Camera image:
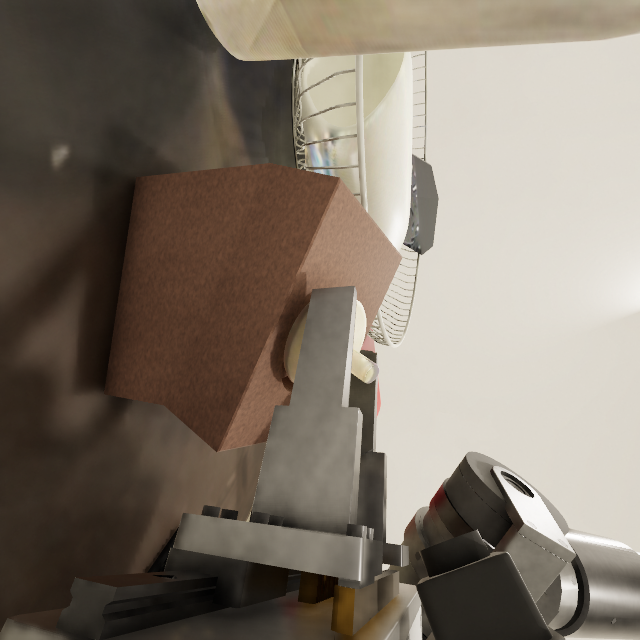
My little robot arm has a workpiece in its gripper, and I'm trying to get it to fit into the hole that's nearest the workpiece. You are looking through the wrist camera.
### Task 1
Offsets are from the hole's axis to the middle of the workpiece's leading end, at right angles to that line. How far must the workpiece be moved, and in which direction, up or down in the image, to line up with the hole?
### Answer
4.7 mm down

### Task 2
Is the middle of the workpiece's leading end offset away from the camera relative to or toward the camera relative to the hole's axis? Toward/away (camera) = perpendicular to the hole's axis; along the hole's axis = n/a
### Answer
toward

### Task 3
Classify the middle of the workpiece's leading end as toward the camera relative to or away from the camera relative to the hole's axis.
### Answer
toward

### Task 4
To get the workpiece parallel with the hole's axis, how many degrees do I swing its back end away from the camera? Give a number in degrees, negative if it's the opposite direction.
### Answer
+1

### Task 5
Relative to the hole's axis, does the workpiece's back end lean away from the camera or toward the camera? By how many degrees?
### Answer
toward, 1°

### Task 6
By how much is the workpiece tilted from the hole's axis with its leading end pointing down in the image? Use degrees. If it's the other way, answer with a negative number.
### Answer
+1

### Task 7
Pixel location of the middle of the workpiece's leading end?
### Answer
(316, 337)

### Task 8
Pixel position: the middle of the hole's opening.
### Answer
(315, 349)

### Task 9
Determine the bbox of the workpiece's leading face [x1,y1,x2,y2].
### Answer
[282, 290, 344, 382]

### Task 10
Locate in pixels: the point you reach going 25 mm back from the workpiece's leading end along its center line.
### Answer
(367, 362)

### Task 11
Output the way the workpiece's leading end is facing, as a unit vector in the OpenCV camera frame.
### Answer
[-0.78, -0.35, 0.51]

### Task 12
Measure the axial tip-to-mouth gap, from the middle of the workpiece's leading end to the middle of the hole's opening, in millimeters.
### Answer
1.9 mm

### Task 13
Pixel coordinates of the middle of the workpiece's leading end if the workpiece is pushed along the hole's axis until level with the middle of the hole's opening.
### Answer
(312, 335)

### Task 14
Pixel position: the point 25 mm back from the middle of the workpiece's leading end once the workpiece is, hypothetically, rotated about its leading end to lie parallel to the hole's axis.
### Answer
(367, 363)

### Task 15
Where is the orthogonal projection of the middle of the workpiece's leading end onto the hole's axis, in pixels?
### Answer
(318, 351)
